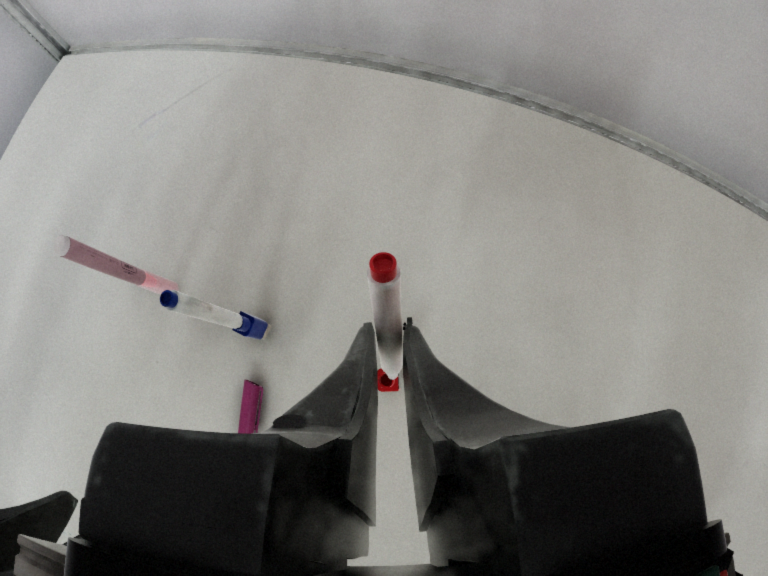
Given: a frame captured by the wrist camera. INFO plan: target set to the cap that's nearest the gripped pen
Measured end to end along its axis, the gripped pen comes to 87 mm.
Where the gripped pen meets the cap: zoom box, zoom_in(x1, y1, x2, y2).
zoom_in(340, 320, 440, 420)
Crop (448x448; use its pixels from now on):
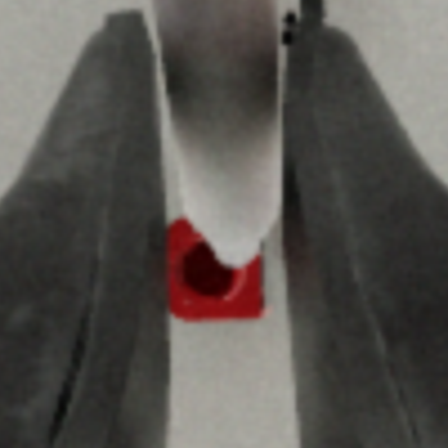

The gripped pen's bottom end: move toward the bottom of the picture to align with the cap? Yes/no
Yes

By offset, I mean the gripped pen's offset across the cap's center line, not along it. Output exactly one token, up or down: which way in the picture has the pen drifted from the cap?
up

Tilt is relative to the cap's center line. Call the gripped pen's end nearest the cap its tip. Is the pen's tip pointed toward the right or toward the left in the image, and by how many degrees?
Toward the left, 2°

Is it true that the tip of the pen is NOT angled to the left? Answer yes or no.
no

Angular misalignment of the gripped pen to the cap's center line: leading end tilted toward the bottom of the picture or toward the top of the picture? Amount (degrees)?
22° down

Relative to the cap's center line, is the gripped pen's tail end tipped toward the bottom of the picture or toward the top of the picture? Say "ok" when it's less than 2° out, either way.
Up

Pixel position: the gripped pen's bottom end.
(237, 258)

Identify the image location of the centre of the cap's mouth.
(202, 269)

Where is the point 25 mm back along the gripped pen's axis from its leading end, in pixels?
(228, 159)

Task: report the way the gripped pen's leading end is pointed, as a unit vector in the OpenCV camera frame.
[0.05, 0.56, 0.83]

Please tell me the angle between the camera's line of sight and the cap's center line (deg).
5

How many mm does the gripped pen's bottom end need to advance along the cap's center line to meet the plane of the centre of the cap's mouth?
Hard to tell from nearly end-on: probably 21 to 43 mm. A look from the side would help.

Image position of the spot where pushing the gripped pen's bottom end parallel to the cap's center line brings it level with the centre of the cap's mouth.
(255, 255)
